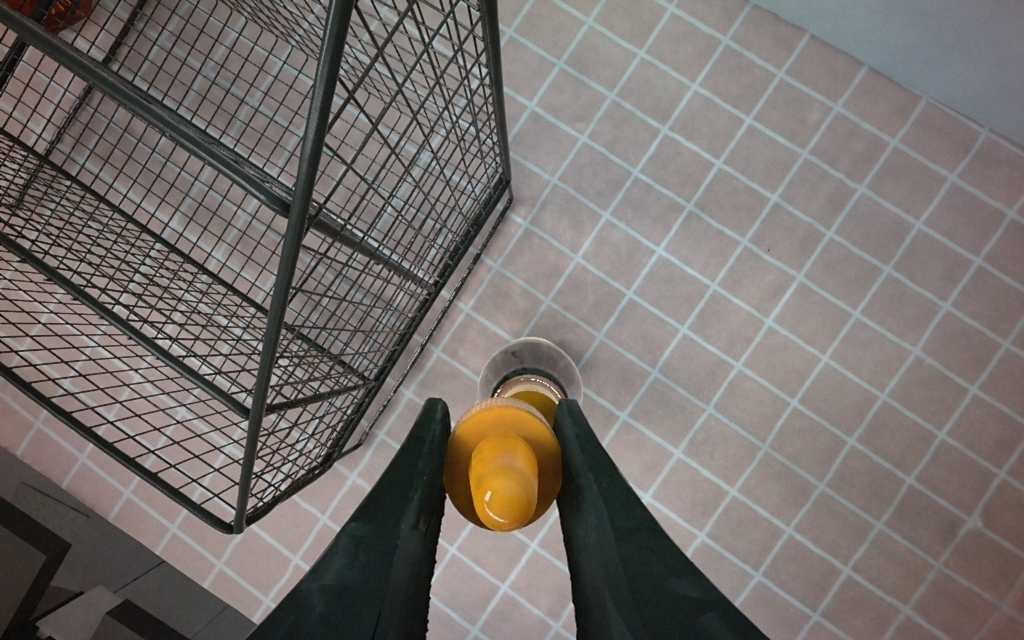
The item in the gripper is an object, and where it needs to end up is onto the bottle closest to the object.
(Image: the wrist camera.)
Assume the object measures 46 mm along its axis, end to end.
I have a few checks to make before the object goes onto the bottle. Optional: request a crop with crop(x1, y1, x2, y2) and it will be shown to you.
crop(380, 320, 650, 590)
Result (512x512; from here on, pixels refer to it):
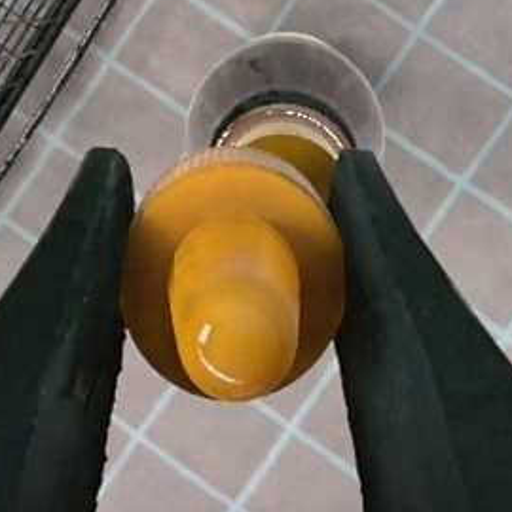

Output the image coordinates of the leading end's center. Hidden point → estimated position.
[231, 249]

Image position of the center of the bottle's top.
[282, 203]

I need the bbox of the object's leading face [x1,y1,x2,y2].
[129, 145, 332, 356]

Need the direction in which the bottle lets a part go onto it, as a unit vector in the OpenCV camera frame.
[0.06, 0.02, 1.00]

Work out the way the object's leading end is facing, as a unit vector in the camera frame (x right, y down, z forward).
[-0.04, 0.14, 0.99]

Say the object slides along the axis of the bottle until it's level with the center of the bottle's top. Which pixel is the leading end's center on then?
[240, 212]

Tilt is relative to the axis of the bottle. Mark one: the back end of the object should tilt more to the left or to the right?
left

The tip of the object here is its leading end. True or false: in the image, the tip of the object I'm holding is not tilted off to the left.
False

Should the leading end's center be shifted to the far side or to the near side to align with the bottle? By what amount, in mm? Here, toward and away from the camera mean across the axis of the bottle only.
3.0 mm to the near side

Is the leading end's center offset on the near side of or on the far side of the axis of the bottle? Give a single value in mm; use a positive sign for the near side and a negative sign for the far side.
-3.0

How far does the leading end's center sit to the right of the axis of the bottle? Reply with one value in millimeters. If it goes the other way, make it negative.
-7.3

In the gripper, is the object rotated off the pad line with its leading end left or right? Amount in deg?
0.7° right

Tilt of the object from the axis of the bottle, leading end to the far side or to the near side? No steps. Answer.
Far side

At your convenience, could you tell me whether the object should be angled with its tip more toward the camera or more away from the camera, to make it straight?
Toward
